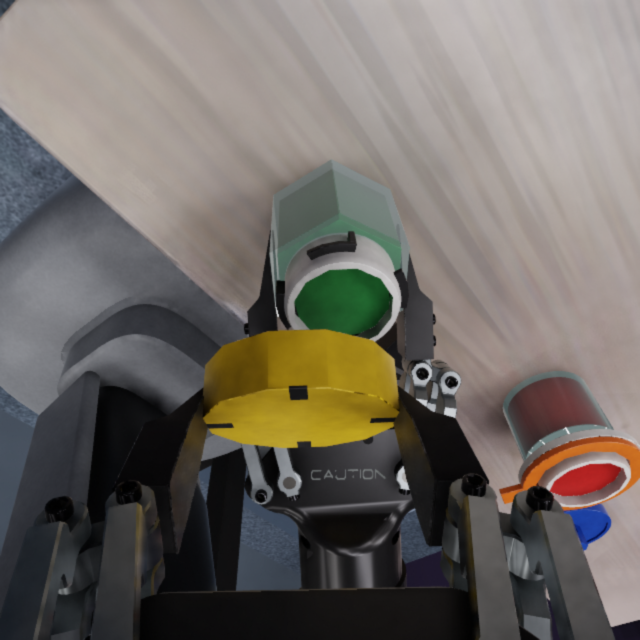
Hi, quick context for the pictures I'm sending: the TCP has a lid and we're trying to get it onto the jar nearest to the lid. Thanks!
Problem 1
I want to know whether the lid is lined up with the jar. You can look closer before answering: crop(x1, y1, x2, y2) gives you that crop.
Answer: crop(70, 250, 450, 630)
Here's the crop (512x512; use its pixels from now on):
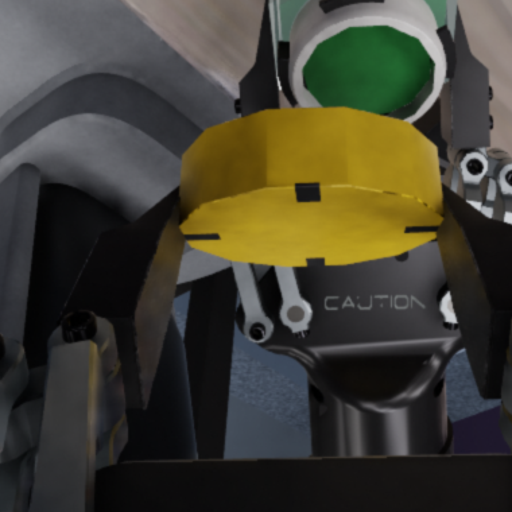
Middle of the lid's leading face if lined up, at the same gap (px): x=378, y=161
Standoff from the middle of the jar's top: 0.033 m
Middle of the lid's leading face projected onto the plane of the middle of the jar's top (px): x=309, y=81
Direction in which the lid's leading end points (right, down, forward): [-0.04, -0.88, 0.48]
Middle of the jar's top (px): x=368, y=80
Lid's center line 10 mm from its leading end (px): x=311, y=201

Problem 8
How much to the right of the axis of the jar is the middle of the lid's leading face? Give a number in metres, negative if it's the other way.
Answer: -0.017

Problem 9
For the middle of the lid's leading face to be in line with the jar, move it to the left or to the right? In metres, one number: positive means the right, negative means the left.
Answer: 0.017
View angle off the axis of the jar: 39°

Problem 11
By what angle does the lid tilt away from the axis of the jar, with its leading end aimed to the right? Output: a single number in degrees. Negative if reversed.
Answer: 1
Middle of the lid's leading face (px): x=311, y=163

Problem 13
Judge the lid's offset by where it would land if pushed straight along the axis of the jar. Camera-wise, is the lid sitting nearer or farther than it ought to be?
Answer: nearer
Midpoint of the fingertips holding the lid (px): x=311, y=185

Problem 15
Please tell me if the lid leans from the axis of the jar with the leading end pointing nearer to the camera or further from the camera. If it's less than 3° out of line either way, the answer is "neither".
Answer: Nearer

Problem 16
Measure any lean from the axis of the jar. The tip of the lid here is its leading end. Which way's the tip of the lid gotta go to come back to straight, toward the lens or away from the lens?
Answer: Away
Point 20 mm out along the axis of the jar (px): x=374, y=127
